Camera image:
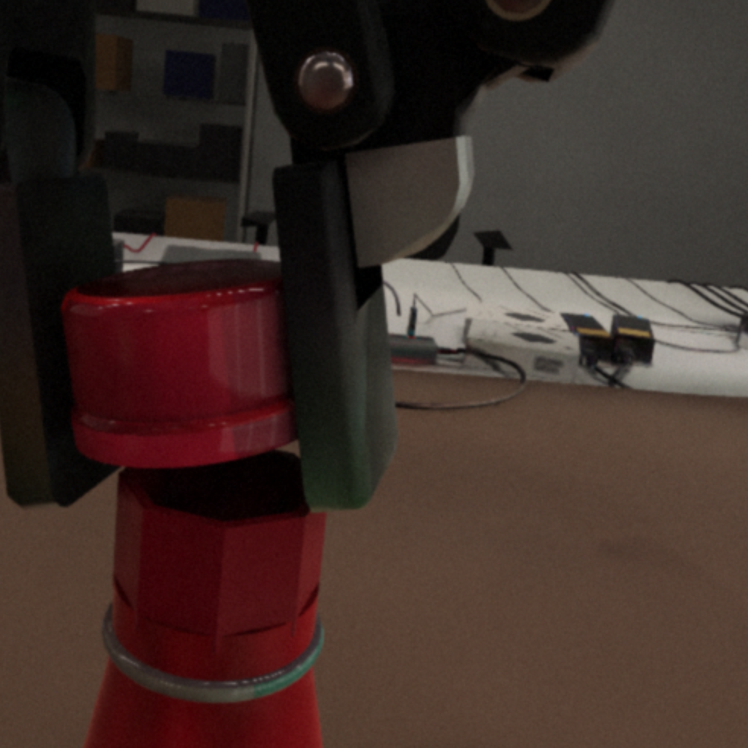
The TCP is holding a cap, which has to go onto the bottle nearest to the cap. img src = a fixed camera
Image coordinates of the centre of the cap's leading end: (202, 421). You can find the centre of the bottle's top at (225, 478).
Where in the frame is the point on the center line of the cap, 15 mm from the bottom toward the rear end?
(188, 296)

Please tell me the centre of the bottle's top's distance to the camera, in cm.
10.4 cm

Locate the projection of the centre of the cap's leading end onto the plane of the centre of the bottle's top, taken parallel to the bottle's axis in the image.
(199, 464)

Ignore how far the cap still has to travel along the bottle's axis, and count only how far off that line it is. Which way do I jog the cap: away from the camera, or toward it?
toward

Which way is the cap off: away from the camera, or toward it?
away

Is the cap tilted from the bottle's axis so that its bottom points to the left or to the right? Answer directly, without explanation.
right

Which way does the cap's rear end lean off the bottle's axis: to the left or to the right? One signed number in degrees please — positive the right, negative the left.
-10

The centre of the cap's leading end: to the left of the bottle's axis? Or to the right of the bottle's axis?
left

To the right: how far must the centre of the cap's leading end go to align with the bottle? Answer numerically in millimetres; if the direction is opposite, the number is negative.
3

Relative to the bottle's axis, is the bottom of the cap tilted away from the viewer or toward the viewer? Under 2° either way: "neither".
toward
